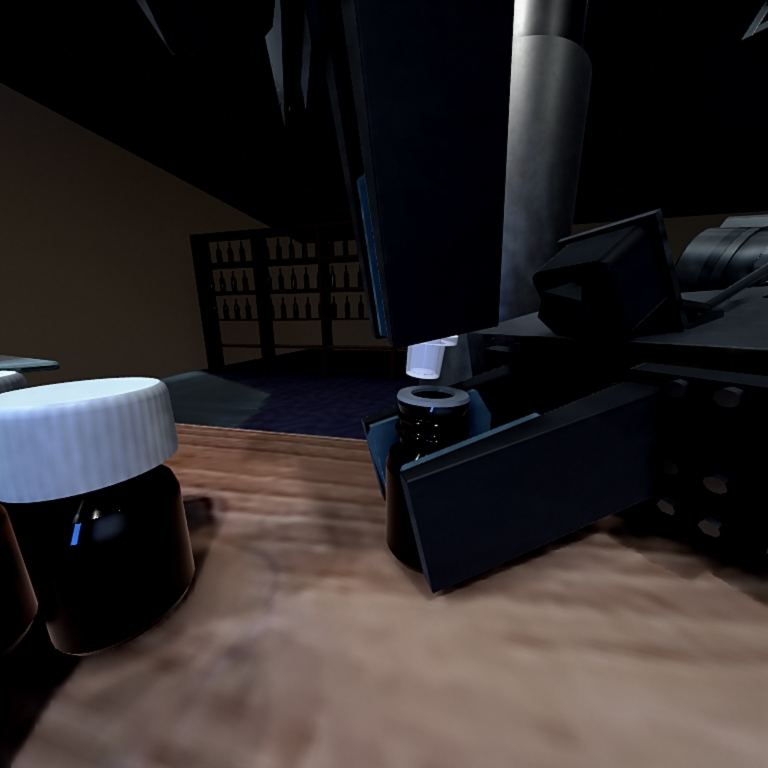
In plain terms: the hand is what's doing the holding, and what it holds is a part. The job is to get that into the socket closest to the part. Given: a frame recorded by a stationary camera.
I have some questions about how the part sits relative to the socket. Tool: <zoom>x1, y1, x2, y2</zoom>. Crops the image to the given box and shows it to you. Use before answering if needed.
<zoom>380, 320, 480, 420</zoom>
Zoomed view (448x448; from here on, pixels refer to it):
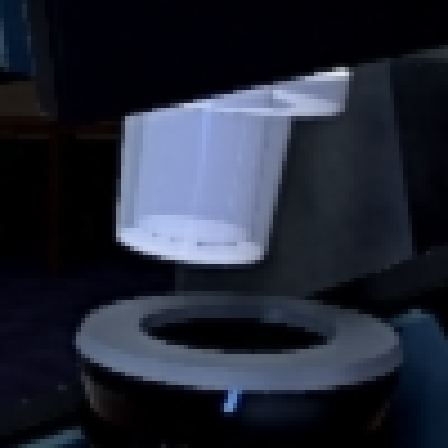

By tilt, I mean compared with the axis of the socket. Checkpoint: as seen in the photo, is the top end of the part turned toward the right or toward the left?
right

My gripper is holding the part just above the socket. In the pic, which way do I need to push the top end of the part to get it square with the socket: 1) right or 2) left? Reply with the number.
2

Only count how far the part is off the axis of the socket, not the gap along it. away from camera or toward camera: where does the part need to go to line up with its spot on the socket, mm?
toward camera, 9.6 mm

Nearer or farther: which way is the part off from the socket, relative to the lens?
Farther
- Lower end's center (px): x=190, y=244
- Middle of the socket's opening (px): x=236, y=327
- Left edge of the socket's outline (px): x=143, y=324
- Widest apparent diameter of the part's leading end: 153 px
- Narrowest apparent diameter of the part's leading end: 35 px
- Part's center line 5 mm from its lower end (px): x=200, y=171
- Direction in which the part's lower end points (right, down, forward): [-0.09, 0.96, 0.28]
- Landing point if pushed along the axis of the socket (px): x=189, y=291
